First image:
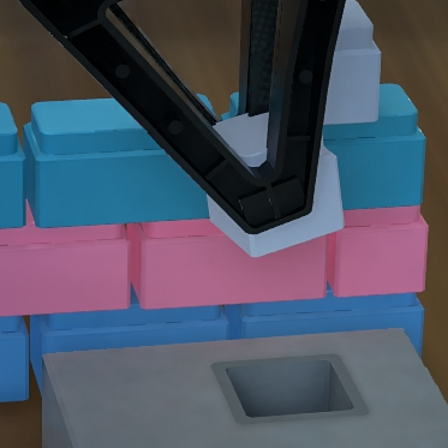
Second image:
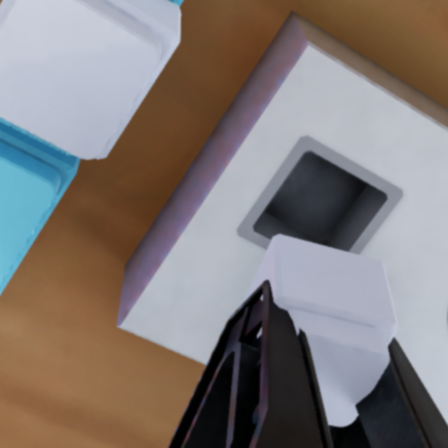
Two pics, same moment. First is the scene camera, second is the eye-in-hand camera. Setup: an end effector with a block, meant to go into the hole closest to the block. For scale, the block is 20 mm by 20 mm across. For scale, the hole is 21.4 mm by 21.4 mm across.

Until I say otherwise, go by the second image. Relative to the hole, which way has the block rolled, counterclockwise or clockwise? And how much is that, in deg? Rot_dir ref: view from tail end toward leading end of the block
13° counterclockwise
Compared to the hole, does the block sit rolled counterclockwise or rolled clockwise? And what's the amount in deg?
13° counterclockwise
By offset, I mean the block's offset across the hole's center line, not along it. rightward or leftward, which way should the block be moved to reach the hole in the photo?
rightward
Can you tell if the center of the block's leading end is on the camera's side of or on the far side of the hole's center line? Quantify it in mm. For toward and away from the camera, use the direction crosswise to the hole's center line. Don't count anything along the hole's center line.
3.9 mm to the camera's side
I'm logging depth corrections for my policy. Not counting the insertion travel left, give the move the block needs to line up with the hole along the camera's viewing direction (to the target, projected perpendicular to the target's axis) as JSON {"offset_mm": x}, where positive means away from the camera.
{"offset_mm": 3.9}
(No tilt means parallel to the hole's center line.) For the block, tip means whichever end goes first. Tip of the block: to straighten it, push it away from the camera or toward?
Away
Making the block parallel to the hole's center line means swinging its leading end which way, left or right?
left
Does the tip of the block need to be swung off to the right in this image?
No.
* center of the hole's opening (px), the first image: (289, 388)
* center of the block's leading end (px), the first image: (277, 224)
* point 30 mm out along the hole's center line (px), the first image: (294, 249)
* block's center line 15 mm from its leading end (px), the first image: (268, 155)
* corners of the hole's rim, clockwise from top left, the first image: (224, 367), (329, 359), (355, 409), (247, 417)
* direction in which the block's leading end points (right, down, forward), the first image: [0.12, 0.88, 0.46]
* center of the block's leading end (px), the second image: (309, 290)
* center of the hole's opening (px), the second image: (320, 212)
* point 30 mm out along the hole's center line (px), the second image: (346, 291)
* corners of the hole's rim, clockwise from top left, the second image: (306, 148), (390, 195), (333, 271), (250, 229)
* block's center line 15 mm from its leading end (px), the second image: (316, 354)
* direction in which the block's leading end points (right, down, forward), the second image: [-0.08, -0.52, 0.85]
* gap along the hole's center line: 32.2 mm
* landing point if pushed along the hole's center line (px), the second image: (288, 204)
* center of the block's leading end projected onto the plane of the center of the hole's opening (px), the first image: (271, 372)
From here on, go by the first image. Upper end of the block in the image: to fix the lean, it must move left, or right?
right
